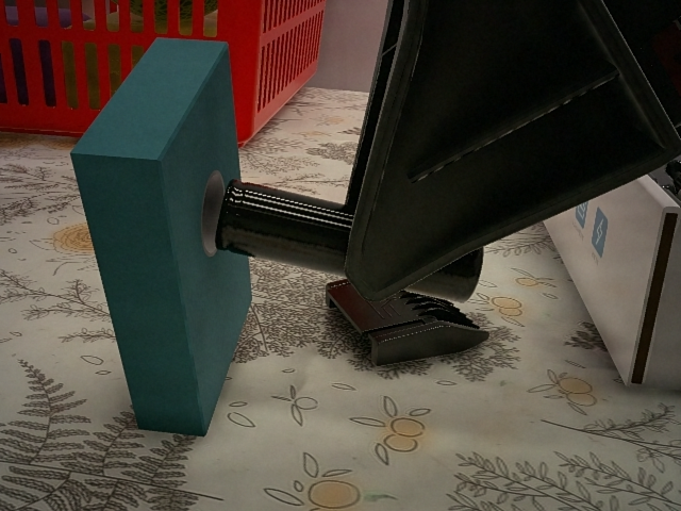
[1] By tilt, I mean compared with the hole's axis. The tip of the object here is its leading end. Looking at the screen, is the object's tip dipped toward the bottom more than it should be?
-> No
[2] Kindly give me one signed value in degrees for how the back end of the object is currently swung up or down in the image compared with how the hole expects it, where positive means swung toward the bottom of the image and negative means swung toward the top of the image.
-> +8°
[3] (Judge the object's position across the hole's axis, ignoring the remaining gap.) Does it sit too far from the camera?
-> No.
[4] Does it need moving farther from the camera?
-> Yes.
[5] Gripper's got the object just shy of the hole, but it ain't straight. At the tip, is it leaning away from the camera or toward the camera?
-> Toward
